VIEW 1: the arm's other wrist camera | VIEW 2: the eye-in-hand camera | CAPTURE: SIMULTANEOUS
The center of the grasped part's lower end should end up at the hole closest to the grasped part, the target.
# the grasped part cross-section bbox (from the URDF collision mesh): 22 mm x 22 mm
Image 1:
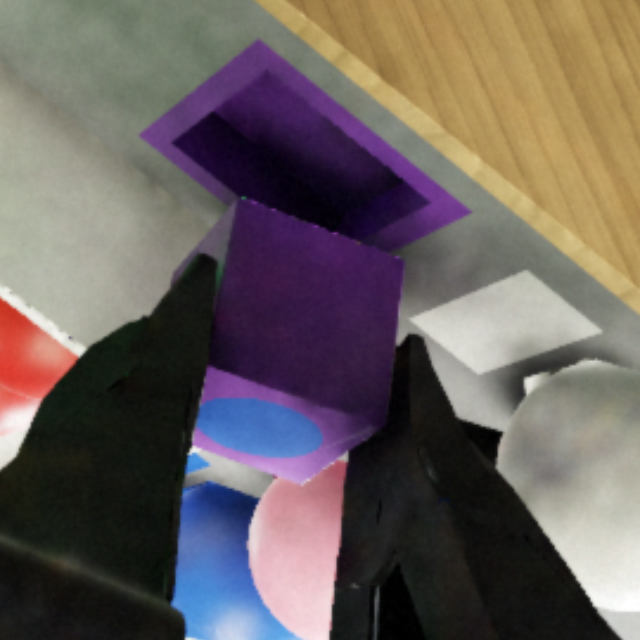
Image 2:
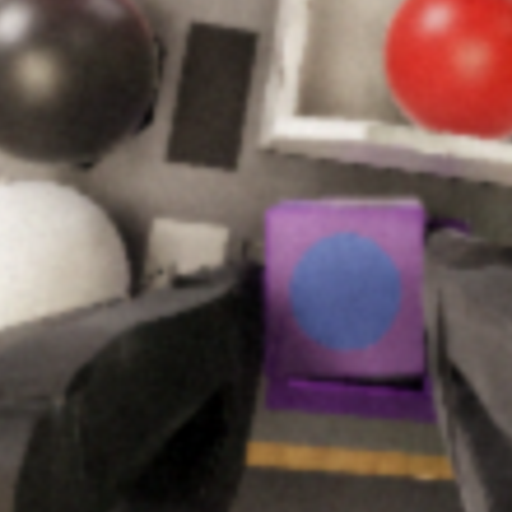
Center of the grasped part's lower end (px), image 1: (285, 264)
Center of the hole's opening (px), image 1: (295, 171)
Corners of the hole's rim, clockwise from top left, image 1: (169, 140), (268, 69), (434, 205), (319, 261)
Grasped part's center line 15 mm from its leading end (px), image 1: (266, 373)
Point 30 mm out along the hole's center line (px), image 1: (184, 366)
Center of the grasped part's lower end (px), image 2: (351, 270)
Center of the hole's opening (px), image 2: (373, 310)
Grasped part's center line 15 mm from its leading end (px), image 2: (347, 284)
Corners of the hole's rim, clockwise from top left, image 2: (310, 221), (453, 242), (437, 401), (286, 384)
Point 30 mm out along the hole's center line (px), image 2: (430, 327)
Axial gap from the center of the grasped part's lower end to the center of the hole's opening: 8 mm
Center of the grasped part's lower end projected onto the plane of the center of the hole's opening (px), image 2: (340, 269)
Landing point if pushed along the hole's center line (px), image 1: (311, 217)
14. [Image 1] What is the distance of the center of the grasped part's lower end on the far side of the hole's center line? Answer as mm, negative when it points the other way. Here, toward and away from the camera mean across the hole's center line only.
+7
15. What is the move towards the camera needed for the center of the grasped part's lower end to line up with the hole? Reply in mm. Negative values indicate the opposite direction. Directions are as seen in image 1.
+7
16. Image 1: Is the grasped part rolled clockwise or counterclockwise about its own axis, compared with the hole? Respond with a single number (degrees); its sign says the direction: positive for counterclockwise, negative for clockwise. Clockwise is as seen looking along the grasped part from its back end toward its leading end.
+9.1
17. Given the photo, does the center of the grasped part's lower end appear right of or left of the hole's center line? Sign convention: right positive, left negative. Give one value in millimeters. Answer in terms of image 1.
+4
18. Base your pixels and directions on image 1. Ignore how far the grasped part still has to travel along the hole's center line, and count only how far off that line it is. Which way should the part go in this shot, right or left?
It should go left.
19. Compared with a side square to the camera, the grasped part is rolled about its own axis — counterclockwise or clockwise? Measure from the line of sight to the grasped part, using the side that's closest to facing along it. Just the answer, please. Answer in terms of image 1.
Clockwise
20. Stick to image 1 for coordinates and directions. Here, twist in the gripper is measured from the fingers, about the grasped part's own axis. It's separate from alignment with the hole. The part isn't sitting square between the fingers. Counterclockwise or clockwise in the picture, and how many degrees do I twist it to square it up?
Counterclockwise, 2.2°
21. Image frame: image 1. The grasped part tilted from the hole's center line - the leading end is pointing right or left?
Left
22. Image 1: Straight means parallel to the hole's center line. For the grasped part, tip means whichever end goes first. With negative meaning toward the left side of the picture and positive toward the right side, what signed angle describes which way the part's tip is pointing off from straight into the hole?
-16.1°
